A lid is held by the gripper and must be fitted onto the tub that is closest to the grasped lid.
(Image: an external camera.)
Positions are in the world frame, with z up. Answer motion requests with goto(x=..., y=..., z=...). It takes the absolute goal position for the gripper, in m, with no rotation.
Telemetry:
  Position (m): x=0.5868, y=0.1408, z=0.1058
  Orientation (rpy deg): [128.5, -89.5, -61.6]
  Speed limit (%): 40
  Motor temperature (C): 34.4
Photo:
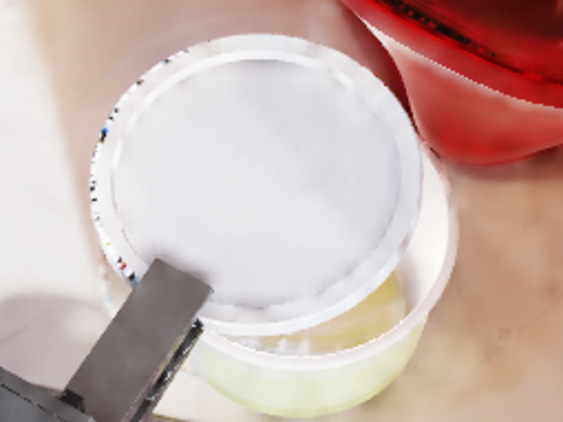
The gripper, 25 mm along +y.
goto(x=0.5868, y=0.1658, z=0.1058)
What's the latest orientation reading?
[128.5, -89.5, -61.6]
